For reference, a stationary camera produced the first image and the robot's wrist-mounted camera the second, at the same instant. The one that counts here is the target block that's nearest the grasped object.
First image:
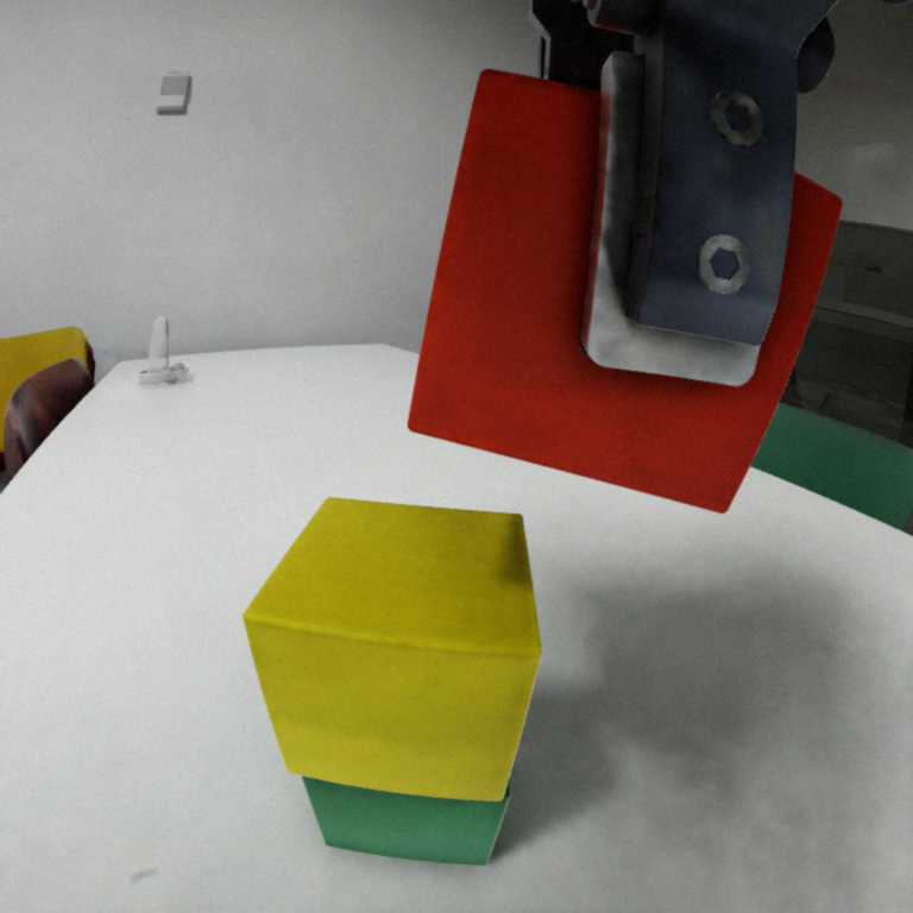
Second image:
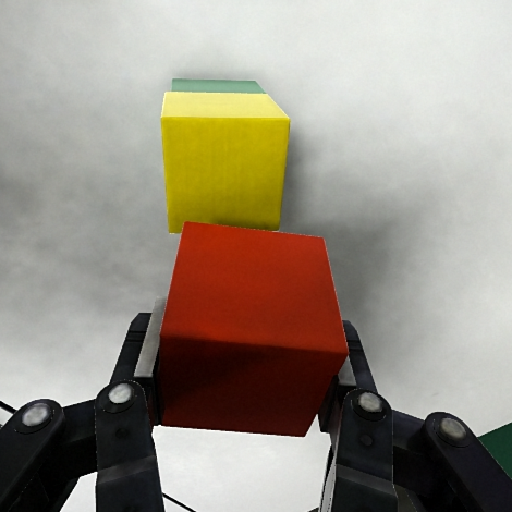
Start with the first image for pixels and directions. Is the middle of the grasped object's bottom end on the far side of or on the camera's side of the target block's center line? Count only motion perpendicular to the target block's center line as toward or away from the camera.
Far side
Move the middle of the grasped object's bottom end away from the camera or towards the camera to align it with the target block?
Towards
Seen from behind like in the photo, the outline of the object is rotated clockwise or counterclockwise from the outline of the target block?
clockwise
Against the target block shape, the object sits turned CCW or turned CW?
CW
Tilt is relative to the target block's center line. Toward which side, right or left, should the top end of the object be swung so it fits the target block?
left
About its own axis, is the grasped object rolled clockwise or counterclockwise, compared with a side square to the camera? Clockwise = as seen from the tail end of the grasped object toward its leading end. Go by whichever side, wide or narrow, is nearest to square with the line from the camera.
Counterclockwise
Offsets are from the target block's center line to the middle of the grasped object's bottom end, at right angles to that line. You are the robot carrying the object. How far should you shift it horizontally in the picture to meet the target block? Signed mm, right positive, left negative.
-27.9 mm
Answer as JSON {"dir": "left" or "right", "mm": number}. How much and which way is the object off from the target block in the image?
{"dir": "right", "mm": 27.9}
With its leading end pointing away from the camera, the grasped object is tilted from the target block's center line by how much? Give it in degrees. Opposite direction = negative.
7.9
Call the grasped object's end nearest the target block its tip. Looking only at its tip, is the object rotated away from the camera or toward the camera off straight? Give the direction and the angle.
Away from the camera, 7.9°
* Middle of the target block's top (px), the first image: x=407, y=556
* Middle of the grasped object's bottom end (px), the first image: x=567, y=414
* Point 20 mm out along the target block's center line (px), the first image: x=409, y=462
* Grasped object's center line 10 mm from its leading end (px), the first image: x=583, y=363
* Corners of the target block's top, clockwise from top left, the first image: x=326, y=494, x=523, y=512, x=544, y=652, x=238, y=614
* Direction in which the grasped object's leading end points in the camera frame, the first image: [-0.20, 0.86, 0.46]
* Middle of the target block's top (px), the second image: x=226, y=180
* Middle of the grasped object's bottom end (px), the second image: x=245, y=278
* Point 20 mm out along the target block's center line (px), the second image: x=231, y=201
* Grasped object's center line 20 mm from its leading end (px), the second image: x=244, y=318
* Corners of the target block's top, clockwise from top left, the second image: x=159, y=116, x=292, y=118, x=280, y=232, x=168, y=235
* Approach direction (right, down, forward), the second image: [-0.13, -0.55, 0.83]
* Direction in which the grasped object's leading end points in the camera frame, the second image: [0.02, -0.66, 0.75]
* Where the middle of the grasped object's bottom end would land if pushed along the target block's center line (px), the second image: x=236, y=239
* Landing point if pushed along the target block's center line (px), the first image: x=546, y=554
